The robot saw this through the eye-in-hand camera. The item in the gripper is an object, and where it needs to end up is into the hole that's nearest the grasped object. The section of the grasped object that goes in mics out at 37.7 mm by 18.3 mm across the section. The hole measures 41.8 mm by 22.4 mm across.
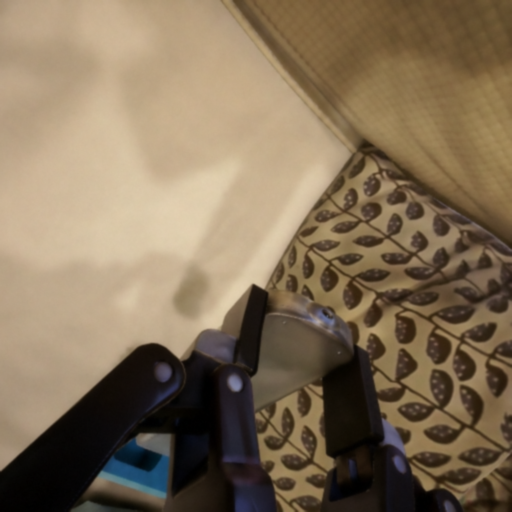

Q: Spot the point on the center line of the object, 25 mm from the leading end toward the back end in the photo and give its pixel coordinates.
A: (169, 431)
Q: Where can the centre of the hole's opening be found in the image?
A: (138, 449)
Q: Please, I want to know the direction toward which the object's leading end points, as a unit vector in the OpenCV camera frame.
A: [-0.56, 0.60, 0.57]
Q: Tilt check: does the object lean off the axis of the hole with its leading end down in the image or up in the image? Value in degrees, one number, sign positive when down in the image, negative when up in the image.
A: 12
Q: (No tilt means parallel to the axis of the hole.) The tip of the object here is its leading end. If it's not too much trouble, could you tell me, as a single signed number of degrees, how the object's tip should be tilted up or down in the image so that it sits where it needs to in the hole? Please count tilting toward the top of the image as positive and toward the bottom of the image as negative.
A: +12°
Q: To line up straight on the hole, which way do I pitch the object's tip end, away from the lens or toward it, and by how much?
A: Toward the lens, 8°
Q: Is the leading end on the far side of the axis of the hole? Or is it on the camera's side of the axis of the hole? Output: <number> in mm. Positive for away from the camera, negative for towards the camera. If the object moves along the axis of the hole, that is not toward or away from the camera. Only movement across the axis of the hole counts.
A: -12.6
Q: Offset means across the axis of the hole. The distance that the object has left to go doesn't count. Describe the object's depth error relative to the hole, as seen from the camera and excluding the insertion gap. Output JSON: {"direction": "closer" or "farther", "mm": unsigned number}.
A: {"direction": "closer", "mm": 12.6}
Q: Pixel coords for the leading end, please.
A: (153, 443)
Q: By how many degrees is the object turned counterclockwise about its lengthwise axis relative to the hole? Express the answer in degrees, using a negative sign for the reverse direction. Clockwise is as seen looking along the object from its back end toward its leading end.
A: -2
